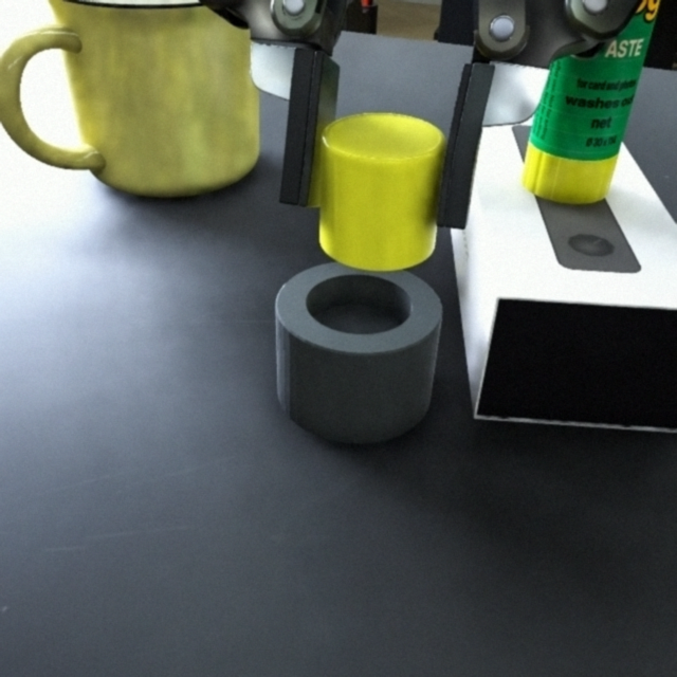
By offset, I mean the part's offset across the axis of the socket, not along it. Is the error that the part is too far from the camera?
No

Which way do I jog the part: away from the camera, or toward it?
away

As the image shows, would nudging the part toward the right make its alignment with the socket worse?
Yes
